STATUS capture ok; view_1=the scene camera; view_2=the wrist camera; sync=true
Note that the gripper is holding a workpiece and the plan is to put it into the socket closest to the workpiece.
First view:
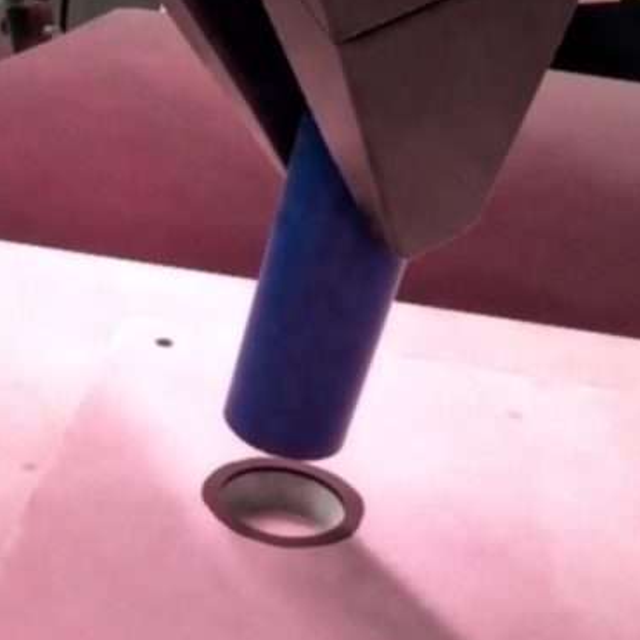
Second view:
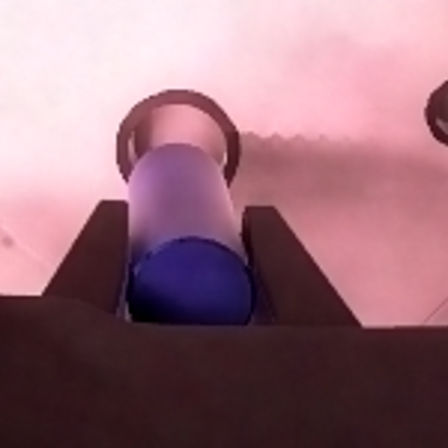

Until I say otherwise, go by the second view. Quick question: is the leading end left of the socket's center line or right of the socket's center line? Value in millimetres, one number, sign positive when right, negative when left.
1.0

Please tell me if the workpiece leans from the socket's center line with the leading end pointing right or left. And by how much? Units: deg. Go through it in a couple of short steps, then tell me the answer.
Leading end at (176, 189)
30 mm back along its center line: (184, 247)
If it were straight, that would be at (163, 261)
The difference has a component of 17.6 px right
At about 7.17 px/mm, that's 17.6 / 7.17 = 2.5 mm
Its back end leans asin(2.5 / 30) = 5° that way, so its leading end points left
Answer: 5° left

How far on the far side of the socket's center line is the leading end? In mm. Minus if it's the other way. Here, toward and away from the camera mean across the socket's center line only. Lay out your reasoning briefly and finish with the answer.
The second view: leading end at (176, 189), socket at (177, 151)
The first view: leading end at (283, 427), socket at (283, 499)
Let g be the gap along the axis, d the offset away from the second view's camera, and s the offset to the right in the second view
s ≈ 1.0 mm
In the second view it looks 6.2 mm out along the axis: 0.31 g + 0.95 d - 0.01 s = 6.2
In the first view it looks 9.1 mm out along the axis: 0.84 g - 0.29 d - 0.45 s = 9.1
Solving: g = 12.2 mm, d = 2.5 mm
Answer: 2.5

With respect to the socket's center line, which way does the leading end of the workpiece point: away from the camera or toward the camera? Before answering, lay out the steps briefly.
If it were straight, the workpiece would be seen about 20° from end-on
It's seen about 16° from end-on
Its back end leans 20 - 16 = 4° toward the camera, so its leading end points away from the camera
Answer: away
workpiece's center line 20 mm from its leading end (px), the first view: (326, 287)
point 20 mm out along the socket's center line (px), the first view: (306, 367)
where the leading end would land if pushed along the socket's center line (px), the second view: (180, 165)
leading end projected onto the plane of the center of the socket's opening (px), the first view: (269, 506)

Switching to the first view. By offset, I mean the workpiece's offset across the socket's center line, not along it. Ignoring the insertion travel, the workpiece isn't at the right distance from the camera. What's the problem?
It's too close to the camera.

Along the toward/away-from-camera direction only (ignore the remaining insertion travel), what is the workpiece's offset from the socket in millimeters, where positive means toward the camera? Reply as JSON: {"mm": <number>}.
{"mm": 2.2}
